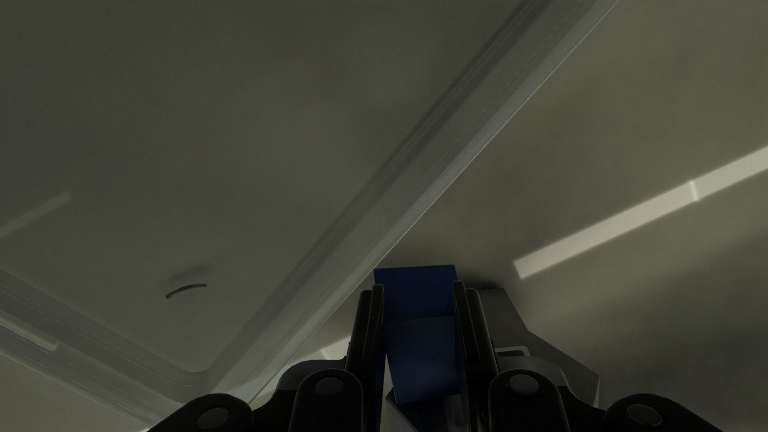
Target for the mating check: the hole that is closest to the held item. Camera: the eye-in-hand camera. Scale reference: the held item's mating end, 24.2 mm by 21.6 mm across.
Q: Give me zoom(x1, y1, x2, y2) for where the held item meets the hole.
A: zoom(160, 32, 560, 432)
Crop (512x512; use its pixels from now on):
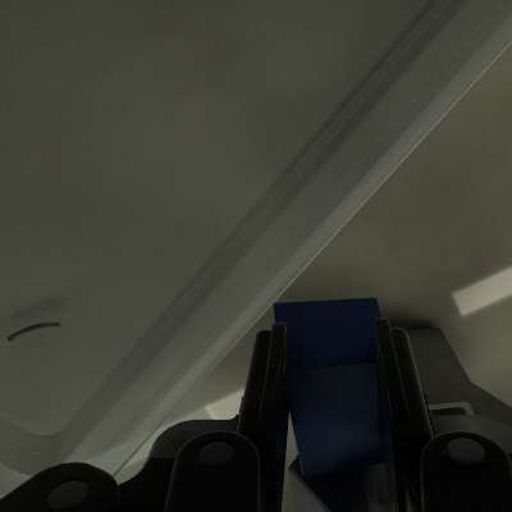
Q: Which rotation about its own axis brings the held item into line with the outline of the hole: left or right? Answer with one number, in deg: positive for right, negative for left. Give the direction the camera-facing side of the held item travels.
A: -5
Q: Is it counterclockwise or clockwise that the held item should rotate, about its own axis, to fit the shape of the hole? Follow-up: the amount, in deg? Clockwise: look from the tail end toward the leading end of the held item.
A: clockwise, 5°
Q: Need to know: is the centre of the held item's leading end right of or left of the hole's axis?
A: left
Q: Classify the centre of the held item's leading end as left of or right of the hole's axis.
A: left
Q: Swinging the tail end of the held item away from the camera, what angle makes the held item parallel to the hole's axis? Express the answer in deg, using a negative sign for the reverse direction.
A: 0
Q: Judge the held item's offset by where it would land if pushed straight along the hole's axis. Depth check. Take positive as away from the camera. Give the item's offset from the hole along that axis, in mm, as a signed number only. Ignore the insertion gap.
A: +3.8
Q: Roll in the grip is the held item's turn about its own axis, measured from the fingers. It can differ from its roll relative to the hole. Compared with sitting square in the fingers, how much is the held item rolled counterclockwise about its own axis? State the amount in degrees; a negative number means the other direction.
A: 9
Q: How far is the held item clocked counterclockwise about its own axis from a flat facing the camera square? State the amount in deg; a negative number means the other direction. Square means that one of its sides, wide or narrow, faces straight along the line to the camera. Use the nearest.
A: 6
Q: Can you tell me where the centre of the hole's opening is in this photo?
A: (424, 452)
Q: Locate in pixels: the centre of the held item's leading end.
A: (340, 435)
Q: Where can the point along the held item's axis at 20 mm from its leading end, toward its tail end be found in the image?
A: (333, 361)
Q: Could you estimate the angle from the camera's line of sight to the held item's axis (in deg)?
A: 49°
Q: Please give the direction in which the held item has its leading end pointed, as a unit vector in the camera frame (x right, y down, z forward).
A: [0.10, 0.92, 0.38]
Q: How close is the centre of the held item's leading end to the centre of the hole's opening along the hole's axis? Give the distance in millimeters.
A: 2.5 mm
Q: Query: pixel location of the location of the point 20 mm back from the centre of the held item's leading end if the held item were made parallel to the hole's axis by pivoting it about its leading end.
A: (332, 361)
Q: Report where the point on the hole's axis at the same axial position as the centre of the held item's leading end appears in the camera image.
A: (423, 443)
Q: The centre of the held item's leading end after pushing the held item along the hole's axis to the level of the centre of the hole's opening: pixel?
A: (341, 443)
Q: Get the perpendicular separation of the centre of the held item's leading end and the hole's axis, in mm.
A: 18.6 mm
